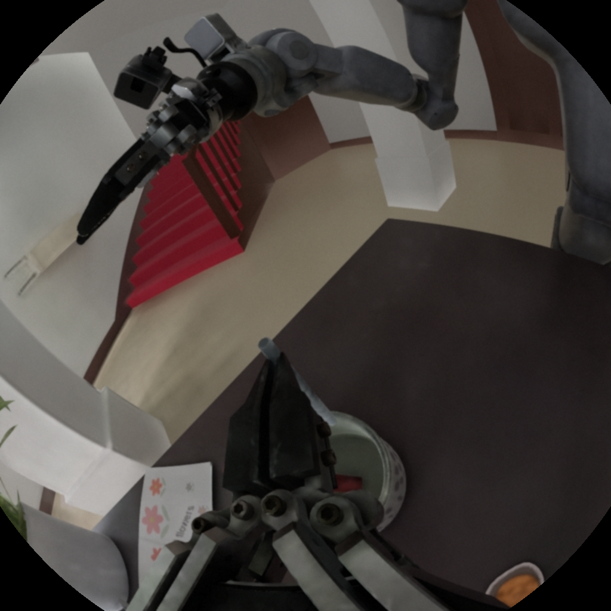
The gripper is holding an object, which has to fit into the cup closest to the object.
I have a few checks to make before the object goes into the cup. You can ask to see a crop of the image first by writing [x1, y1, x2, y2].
[180, 240, 550, 610]
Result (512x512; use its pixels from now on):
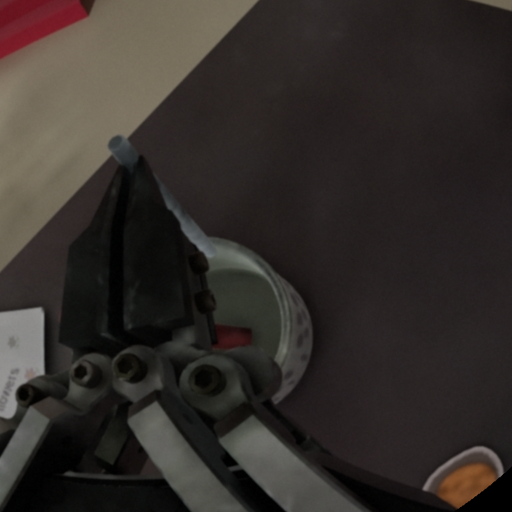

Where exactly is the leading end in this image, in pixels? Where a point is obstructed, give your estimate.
(211, 251)

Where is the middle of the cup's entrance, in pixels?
(186, 327)

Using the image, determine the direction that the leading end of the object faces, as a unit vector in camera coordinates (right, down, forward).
[0.39, 0.69, 0.61]

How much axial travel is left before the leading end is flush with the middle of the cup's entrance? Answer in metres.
0.0044 m

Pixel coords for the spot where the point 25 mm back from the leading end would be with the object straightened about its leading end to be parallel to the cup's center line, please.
(194, 233)

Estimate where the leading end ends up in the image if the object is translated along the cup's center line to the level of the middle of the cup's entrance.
(214, 254)

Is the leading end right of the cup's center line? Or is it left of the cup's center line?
Right

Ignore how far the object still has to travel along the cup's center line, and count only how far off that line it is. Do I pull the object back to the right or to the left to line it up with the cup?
left

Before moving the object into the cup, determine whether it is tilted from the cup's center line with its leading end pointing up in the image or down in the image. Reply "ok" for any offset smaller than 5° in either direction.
ok

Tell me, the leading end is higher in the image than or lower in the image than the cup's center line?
Higher
